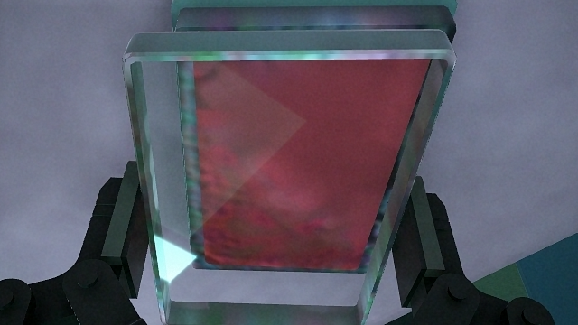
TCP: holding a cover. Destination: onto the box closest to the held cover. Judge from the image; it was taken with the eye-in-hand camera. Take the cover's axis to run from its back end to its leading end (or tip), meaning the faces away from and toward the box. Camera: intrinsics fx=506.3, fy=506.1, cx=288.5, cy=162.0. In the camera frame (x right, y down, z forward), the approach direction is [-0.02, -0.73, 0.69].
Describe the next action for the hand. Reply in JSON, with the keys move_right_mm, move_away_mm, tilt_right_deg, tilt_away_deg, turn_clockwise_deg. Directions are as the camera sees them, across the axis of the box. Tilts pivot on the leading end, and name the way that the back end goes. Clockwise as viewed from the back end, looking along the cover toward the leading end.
{"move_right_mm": 7.1, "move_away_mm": 1.3, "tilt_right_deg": 0, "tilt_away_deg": 4, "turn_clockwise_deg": 0}

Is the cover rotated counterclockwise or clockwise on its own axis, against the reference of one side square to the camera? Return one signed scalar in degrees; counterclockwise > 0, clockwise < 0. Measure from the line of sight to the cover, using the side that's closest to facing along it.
-3

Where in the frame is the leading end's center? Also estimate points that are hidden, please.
(273, 200)

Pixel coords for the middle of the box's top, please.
(294, 178)

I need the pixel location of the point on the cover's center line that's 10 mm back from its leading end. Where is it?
(273, 223)

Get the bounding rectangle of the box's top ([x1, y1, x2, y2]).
[165, 11, 459, 274]

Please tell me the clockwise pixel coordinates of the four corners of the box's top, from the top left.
(165, 11), (459, 29), (367, 274), (192, 270)

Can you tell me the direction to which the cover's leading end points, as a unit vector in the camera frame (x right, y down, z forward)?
[-0.02, -0.68, 0.74]

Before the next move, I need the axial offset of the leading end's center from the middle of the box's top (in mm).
10.7

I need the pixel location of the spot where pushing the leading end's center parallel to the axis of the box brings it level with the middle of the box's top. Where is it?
(273, 176)

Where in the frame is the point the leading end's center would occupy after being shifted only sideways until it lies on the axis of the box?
(295, 202)

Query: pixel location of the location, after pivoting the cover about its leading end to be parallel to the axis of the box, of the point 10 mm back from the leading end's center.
(273, 225)
